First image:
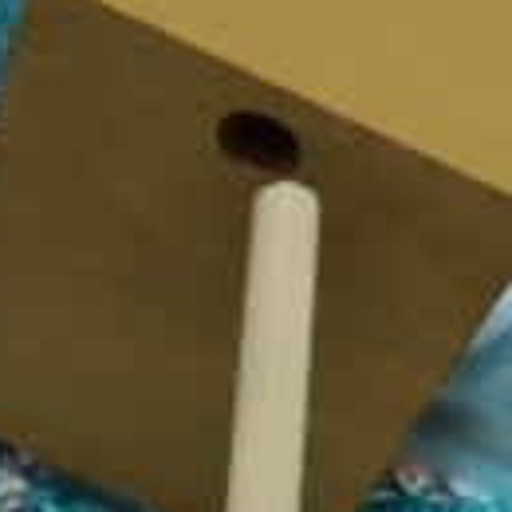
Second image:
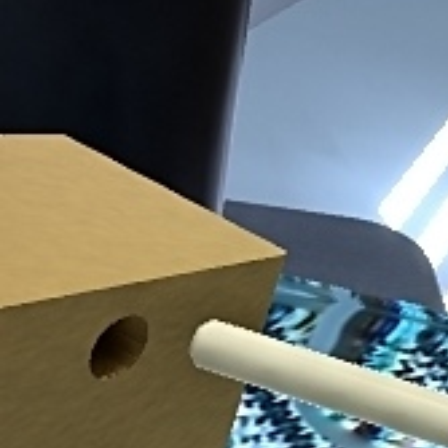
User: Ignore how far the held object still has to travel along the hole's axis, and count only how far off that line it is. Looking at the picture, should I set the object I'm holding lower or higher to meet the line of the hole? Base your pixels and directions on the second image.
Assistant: lower

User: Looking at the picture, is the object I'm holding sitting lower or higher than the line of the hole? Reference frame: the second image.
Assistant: higher

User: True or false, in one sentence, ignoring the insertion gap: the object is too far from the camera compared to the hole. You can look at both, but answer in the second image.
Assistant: True, it is too far from the camera.

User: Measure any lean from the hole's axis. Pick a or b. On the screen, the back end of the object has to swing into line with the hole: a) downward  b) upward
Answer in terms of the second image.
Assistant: a

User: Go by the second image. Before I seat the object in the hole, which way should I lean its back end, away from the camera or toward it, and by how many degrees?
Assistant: Toward the camera, by 11 degrees.
